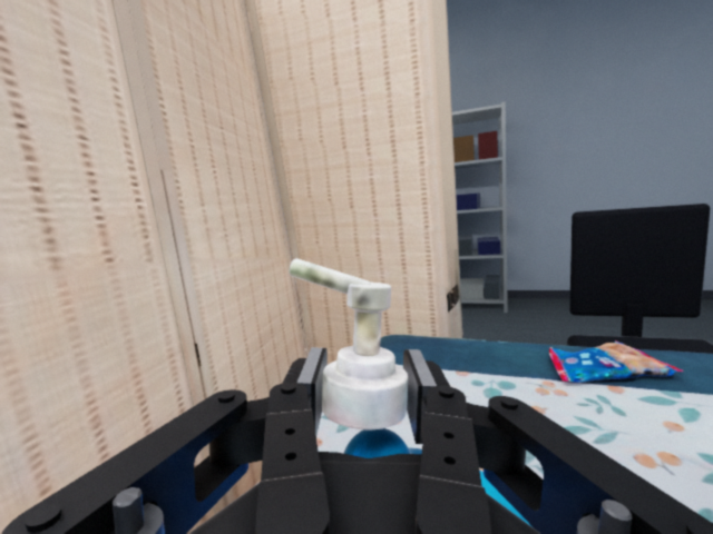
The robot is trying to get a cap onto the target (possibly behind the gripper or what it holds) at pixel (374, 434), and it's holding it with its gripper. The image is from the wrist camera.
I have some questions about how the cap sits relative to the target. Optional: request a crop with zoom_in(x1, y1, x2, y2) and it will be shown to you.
zoom_in(300, 320, 460, 480)
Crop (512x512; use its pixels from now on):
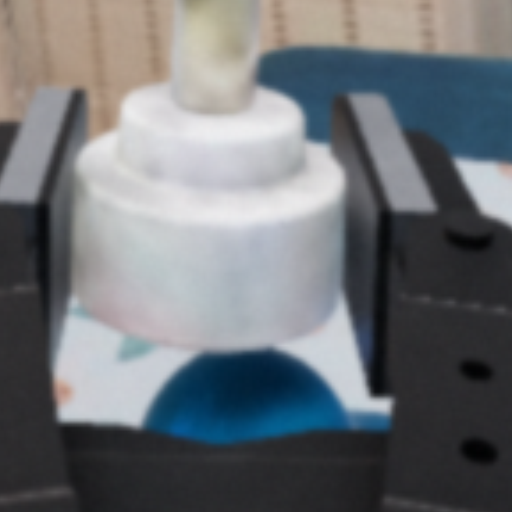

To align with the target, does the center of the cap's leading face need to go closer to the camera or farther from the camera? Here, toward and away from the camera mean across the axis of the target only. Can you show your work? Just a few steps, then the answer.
Bottom at [204, 283], target at [239, 367]
Gap along the axis ≈ 8.6 mm
Pushed straight on, it lands at [209, 342]
Its miss has a component of 28.4 px farther from the camera
Scale that way ≈ 4.91 px/mm
Offset = 28.4 / 4.91 = 5.8 mm
=> Closer

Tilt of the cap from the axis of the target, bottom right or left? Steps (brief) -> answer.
Bottom at [204, 283]
30 mm back along its center line: [215, 60]
If it were straight, that would be at [184, 69]
The difference has a component of 31.2 px right
At about 7.71 px/mm, that's 31.2 / 7.71 = 4.0 mm
Its top leans asin(4.0 / 30) = 8° that way, so its bottom points left
=> Left

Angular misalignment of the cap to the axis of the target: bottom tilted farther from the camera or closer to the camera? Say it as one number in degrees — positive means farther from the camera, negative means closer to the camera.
-7
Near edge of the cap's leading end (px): [211, 356]
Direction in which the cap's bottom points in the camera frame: [-0.05, 1.00, 0.06]
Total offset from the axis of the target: 6.8 mm
